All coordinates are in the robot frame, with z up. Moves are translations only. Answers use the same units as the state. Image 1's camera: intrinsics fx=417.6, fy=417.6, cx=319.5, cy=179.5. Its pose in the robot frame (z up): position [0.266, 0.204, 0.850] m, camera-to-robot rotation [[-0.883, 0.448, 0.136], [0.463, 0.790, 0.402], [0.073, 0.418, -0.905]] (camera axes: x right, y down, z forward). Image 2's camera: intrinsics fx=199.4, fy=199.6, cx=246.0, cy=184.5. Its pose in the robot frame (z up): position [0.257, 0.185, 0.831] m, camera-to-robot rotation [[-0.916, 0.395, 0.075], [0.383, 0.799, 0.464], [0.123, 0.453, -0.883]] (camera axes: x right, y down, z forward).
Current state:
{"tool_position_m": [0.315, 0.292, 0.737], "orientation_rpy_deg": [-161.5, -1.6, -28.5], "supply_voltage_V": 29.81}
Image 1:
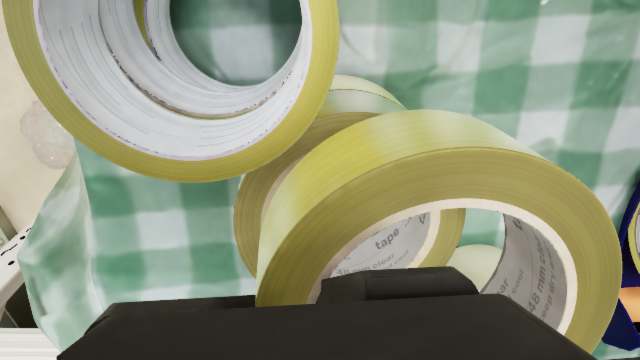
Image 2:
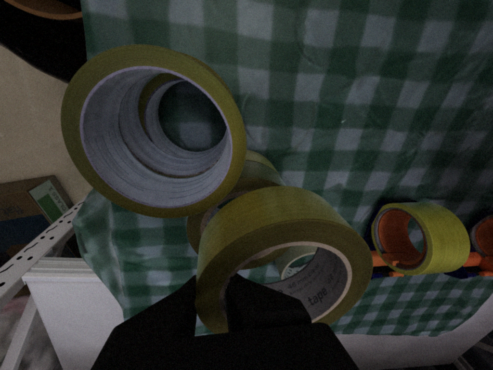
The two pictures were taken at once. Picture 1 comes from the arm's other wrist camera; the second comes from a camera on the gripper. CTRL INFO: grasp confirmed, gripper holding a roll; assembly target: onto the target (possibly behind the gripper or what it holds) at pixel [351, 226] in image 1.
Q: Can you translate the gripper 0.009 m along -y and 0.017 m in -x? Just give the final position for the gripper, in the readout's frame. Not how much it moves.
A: [0.298, 0.283, 0.737]
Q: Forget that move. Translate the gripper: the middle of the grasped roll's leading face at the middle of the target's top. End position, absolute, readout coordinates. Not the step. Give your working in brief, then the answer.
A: Now at [0.315, 0.292, 0.737]
Move by [0.018, -0.001, -0.033]
x: 0.315 + 0.018 = 0.333
y: 0.292 - 0.001 = 0.291
z: 0.737 - 0.033 = 0.704
Answer: [0.333, 0.291, 0.704]
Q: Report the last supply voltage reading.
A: 29.81 V
